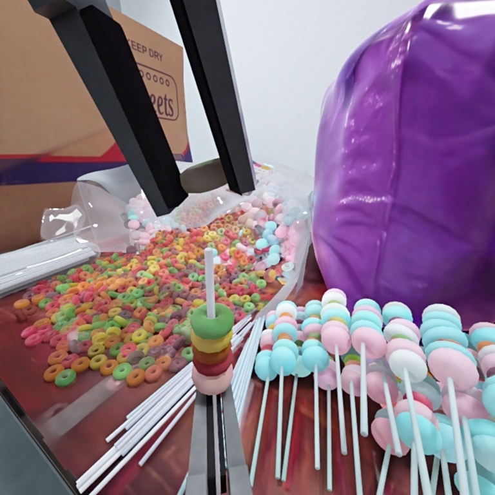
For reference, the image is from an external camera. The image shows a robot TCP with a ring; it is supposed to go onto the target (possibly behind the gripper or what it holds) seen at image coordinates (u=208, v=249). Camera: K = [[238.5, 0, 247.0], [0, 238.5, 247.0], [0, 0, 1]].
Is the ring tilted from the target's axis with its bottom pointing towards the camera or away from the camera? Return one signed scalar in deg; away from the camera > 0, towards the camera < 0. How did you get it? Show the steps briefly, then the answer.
If it were straight, the ring would be seen about 82° from end-on
It's seen about 80° from end-on
Its upper end leans 82 - 80 = 2° towards the camera, so its bottom points away from the camera
Final answer: 2
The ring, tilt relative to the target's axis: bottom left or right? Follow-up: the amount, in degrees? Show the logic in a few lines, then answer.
Bottom at [211, 186]
10 mm back along its center line: [201, 156]
If it were straight, that would be at [210, 154]
The difference has a component of 9.6 px left
At about 3.23 px/mm, that's 9.6 / 3.23 = 3.0 mm
Its upper end leans asin(3.0 / 10) = 17° that way, so its bottom points right
Final answer: Right, 17°
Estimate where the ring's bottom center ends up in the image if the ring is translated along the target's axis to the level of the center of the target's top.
[214, 248]
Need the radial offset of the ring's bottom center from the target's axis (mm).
2.2 mm
